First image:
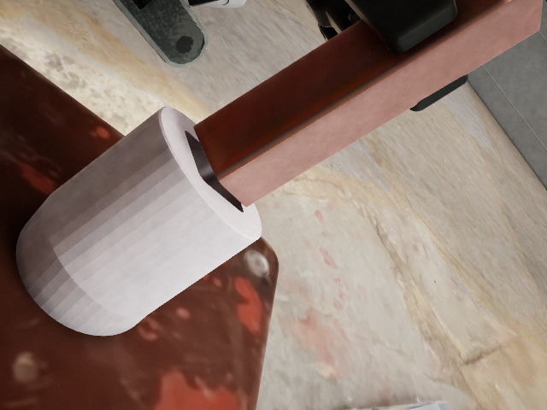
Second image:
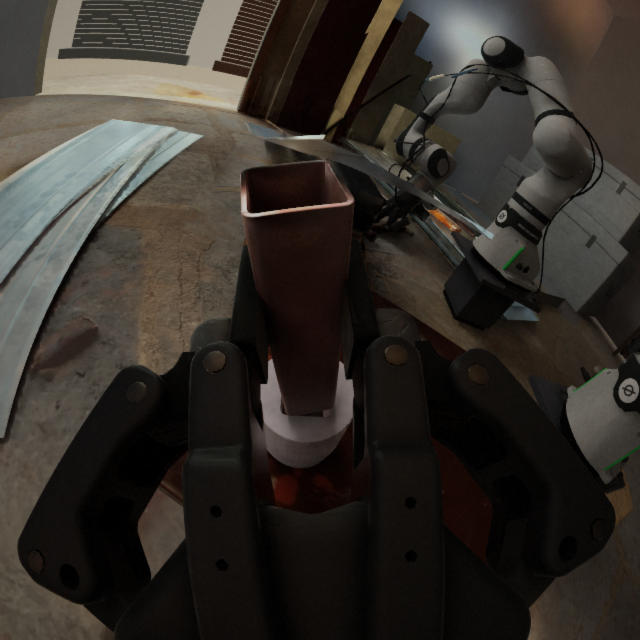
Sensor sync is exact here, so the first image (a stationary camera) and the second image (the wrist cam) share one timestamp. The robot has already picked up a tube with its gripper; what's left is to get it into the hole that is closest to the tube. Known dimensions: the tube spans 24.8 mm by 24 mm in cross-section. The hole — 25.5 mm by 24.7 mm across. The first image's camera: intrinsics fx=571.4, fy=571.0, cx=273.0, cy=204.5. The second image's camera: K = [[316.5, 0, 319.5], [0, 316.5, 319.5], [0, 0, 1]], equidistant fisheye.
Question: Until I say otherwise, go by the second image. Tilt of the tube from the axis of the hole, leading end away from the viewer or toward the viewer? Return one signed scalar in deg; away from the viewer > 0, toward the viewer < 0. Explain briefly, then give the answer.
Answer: If it were straight, the tube would be seen about 25° from end-on
It's seen about 25° from end-on
Its back end leans 25 - 25 = 0°
=> 0
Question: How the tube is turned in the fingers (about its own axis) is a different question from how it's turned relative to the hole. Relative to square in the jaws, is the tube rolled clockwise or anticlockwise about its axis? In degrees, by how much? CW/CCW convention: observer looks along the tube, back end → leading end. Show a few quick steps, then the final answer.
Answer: Across its leading end, its midline runs from [282, 394] to [330, 385]
Square in the fingers, that would run from [282, 391] to [330, 388]
So it's rolled about 8° anticlockwise
=> Anticlockwise, 8 degrees
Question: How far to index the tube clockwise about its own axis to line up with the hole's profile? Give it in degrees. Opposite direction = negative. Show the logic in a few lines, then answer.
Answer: Across its leading end, its midline runs from [282, 394] to [330, 385]
Matched to the hole, that would run from [282, 389] to [330, 390]
So it's rolled about 13° anticlockwise
=> 13
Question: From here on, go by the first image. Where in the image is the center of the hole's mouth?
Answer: [214, 171]
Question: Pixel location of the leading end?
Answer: [220, 167]
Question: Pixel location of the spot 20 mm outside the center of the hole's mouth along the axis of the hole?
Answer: [262, 136]
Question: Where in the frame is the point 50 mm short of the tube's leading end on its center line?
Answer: [352, 85]
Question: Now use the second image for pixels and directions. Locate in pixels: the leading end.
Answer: [306, 390]
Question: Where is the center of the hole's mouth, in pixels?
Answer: [306, 392]
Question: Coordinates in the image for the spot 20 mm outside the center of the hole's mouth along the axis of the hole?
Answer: [309, 373]
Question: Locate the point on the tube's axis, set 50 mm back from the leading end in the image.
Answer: [301, 330]
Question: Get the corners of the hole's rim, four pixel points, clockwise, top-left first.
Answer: [283, 368], [331, 371], [331, 417], [279, 414]
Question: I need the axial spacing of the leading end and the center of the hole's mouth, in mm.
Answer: 2.4 mm
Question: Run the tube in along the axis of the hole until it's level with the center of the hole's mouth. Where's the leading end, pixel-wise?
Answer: [306, 392]
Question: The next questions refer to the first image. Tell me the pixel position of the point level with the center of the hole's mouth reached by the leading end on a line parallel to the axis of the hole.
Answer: [214, 171]
